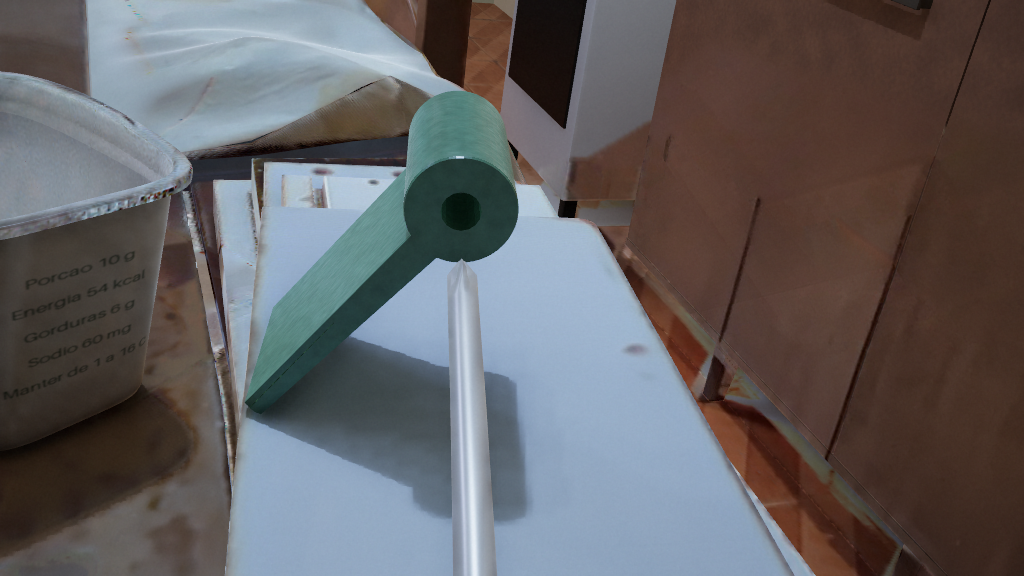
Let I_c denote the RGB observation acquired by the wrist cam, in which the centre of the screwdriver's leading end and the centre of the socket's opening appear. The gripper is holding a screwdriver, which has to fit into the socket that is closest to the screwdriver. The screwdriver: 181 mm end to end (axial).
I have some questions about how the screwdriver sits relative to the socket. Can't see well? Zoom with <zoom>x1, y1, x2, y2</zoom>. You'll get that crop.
<zoom>300, 110, 600, 410</zoom>
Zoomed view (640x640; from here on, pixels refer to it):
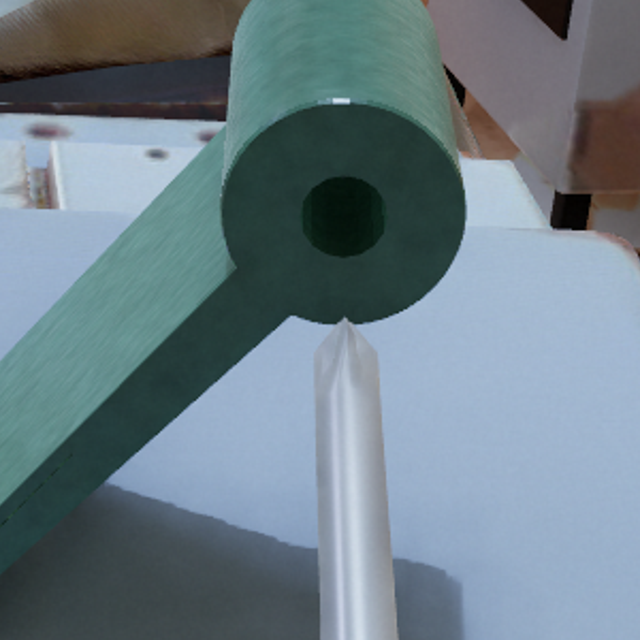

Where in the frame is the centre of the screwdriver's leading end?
(344, 321)

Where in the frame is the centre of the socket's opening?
(343, 217)

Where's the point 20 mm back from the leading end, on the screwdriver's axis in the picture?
(350, 472)

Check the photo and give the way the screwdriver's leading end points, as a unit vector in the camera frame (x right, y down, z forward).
[-0.06, -0.55, 0.83]

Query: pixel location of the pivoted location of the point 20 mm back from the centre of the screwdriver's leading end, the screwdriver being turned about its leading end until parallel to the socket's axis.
(350, 449)

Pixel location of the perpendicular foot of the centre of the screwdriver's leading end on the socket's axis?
(349, 340)

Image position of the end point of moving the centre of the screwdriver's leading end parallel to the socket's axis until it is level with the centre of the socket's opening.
(339, 199)

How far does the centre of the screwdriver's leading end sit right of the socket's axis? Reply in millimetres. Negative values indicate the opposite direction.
-0.3

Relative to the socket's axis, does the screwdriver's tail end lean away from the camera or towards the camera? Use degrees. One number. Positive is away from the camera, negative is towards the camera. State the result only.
5

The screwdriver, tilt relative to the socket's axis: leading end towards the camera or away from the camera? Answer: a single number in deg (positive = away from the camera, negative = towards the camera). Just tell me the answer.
-5

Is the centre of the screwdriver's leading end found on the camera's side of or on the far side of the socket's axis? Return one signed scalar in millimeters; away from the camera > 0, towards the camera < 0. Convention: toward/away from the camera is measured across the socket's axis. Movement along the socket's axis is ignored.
-1.7

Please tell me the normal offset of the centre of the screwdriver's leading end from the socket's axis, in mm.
1.7
